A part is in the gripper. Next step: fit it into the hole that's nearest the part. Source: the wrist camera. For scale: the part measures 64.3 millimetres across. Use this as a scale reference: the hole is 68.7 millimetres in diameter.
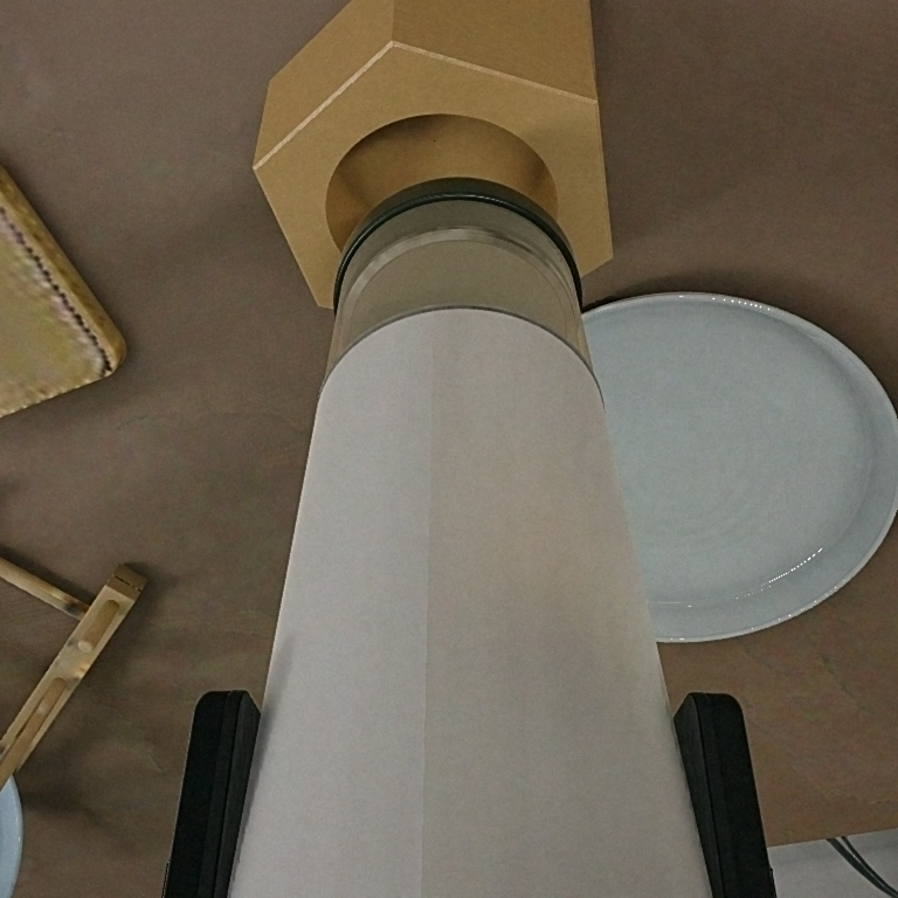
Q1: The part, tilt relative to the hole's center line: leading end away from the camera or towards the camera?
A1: away
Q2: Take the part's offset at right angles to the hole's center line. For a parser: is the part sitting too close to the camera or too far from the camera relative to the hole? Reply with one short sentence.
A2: It is too close to the camera.
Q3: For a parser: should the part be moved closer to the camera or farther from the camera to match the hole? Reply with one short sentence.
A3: It should be moved farther from the camera.
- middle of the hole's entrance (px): (442, 216)
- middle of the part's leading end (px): (457, 288)
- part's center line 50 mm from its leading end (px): (459, 398)
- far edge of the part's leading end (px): (457, 385)
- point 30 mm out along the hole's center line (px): (441, 287)
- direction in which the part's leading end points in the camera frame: [0.00, -0.63, 0.78]
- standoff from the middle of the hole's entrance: 35.9 mm
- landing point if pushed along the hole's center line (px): (456, 201)
